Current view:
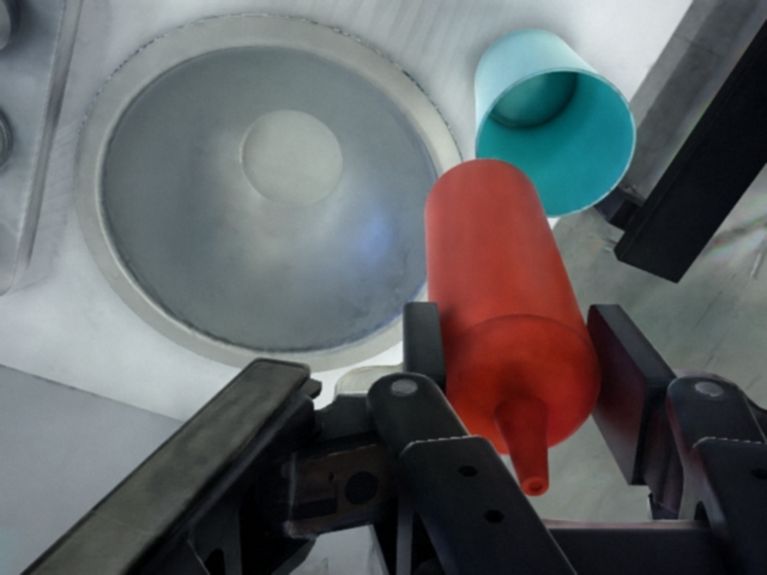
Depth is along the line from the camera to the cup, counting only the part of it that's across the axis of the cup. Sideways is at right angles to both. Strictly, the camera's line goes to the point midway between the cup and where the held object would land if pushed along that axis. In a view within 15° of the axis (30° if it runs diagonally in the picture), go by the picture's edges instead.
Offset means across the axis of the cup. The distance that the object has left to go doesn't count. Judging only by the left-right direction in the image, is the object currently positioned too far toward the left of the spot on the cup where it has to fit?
Yes

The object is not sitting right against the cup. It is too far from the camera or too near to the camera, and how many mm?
Too far from the camera, by 4.8 mm.

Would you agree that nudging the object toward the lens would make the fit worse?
No

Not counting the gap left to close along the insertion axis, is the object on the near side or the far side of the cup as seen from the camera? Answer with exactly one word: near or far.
far
